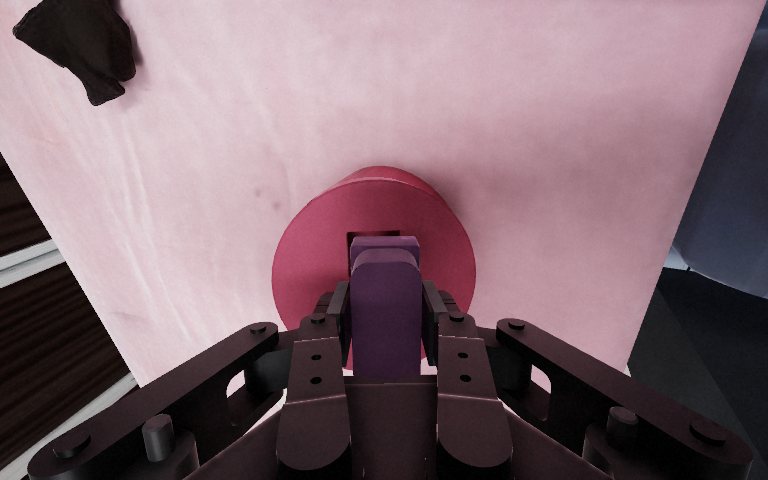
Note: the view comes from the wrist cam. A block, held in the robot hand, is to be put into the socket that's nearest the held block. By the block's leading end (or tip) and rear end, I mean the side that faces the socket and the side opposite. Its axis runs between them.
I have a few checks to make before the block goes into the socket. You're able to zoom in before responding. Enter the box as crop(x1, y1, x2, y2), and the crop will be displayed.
crop(280, 160, 510, 390)
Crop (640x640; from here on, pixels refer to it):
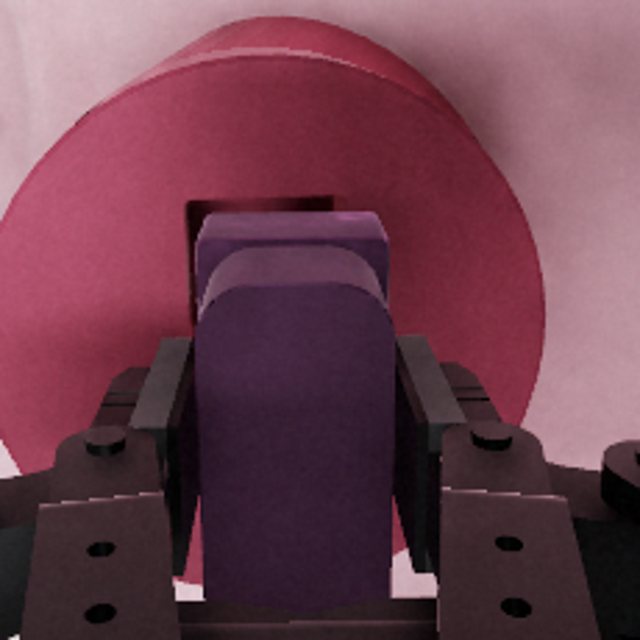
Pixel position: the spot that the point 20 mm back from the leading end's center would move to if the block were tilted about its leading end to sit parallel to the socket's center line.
(304, 423)
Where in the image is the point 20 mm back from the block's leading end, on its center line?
(294, 422)
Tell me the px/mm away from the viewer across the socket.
4.2
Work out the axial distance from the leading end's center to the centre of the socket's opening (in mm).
30
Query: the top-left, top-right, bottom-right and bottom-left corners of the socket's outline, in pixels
(183, 200), (348, 195), (346, 474), (195, 482)
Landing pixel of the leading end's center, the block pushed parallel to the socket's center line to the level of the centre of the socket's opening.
(280, 320)
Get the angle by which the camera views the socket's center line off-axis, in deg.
22.1
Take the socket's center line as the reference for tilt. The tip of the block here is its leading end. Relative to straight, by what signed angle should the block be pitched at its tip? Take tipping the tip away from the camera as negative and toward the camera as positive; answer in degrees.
+2.0°
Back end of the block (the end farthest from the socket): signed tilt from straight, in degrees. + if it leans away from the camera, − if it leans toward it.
-2.0°
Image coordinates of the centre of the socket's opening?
(269, 343)
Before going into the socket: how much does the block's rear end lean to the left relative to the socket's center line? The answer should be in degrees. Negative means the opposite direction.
4.6
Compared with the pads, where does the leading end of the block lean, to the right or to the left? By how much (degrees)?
0.2° right
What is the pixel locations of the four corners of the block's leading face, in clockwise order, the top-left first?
(204, 213), (378, 211), (374, 523), (214, 525)
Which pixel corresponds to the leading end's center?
(293, 375)
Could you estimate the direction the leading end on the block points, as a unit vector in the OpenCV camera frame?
[-0.01, -0.23, 0.97]
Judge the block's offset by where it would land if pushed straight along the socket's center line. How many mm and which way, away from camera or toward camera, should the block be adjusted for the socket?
5 mm away from the camera.
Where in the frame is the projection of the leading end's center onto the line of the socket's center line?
(280, 402)
